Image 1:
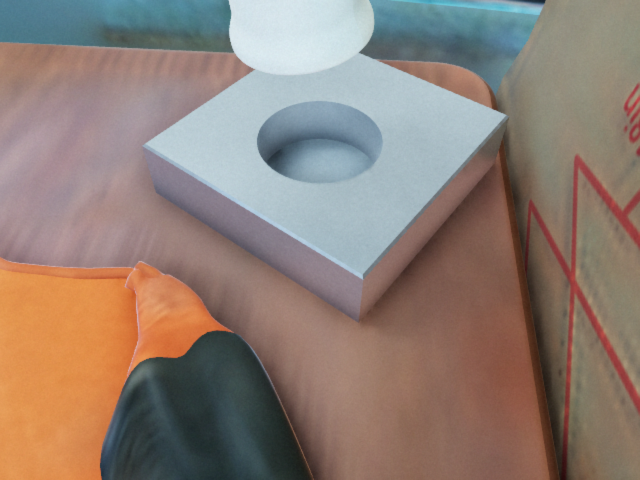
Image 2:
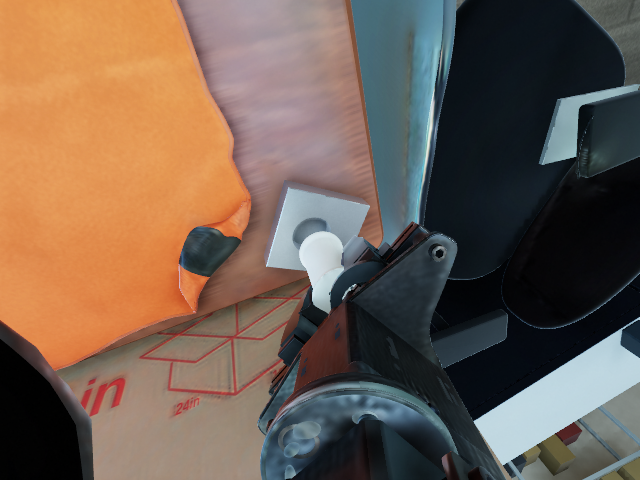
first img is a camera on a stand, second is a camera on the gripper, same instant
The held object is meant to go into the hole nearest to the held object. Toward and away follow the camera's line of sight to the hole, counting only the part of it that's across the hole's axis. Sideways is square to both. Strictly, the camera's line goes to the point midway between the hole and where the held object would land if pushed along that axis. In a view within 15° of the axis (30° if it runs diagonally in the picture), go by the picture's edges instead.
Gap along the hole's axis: 27 mm
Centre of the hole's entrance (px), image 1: (319, 139)
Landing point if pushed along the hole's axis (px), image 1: (304, 139)
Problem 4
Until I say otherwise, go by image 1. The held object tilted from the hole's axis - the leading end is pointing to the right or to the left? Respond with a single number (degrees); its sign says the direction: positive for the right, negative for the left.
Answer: 7
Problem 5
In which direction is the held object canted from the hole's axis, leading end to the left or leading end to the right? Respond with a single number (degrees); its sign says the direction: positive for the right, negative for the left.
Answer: 7
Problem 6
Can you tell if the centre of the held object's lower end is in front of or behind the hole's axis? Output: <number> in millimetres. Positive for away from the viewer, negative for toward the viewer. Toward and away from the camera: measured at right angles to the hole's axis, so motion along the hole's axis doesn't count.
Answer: 0
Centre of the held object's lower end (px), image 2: (320, 251)
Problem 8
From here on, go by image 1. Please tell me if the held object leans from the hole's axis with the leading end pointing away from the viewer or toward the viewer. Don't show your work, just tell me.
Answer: Away
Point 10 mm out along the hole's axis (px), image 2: (315, 242)
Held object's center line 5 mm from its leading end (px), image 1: (299, 10)
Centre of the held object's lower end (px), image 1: (302, 33)
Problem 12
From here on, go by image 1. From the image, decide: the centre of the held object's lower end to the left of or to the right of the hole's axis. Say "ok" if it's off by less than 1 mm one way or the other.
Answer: Left
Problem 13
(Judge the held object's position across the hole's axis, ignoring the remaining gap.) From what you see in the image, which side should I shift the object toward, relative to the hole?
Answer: The right
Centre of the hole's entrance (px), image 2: (312, 235)
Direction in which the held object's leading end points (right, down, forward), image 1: [0.12, 0.62, 0.78]
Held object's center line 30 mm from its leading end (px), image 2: (332, 274)
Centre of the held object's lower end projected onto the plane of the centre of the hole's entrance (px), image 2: (310, 232)
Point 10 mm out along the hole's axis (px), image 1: (320, 104)
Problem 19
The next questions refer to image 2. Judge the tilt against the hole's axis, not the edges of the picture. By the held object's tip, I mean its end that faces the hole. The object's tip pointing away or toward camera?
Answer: away
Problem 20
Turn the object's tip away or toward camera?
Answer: toward
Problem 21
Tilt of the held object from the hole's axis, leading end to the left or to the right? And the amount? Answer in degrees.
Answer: Right, 1 degree
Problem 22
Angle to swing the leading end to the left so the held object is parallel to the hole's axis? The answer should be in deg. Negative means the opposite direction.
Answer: 1
